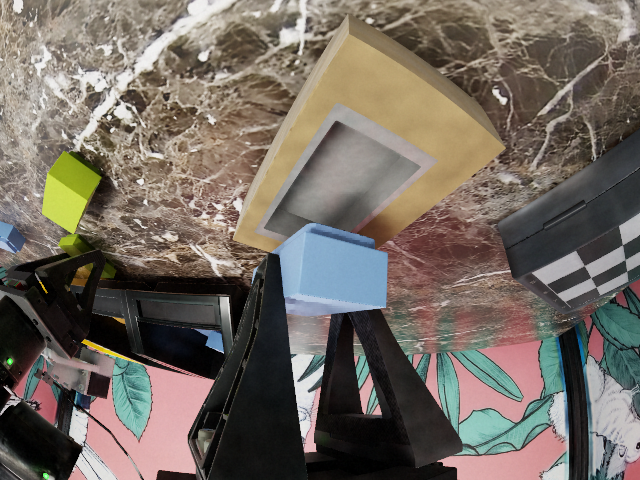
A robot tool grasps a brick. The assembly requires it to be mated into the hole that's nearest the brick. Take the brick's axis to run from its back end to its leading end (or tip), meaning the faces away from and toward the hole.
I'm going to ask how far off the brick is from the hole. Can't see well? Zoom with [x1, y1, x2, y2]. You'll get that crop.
[160, 110, 530, 480]
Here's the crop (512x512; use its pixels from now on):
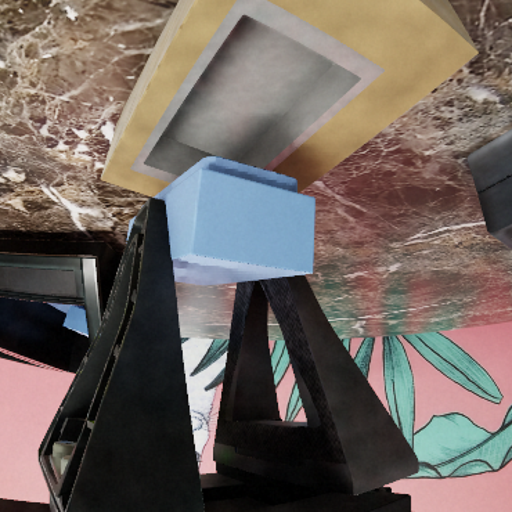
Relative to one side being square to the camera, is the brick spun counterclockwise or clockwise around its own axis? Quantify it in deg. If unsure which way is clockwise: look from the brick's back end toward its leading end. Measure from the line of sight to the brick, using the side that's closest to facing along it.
23° clockwise
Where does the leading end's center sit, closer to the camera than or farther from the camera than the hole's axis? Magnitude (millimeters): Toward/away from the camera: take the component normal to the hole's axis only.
17.6 mm farther
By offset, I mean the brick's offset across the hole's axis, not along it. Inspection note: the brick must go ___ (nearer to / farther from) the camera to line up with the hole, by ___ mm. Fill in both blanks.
Nearer to, 17.6 mm
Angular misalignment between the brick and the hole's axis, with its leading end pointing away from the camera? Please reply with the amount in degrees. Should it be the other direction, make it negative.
-14
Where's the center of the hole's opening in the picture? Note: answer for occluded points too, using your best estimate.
(237, 125)
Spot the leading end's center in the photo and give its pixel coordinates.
(207, 195)
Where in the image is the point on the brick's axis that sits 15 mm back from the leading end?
(202, 244)
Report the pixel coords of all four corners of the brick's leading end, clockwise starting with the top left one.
(139, 207), (208, 152), (303, 179), (207, 221)
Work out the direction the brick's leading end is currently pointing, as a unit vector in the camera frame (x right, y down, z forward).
[0.09, -0.94, 0.34]
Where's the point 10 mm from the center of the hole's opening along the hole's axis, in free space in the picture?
(235, 153)
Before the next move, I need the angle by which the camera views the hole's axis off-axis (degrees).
48
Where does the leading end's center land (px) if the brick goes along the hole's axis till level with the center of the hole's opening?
(211, 160)
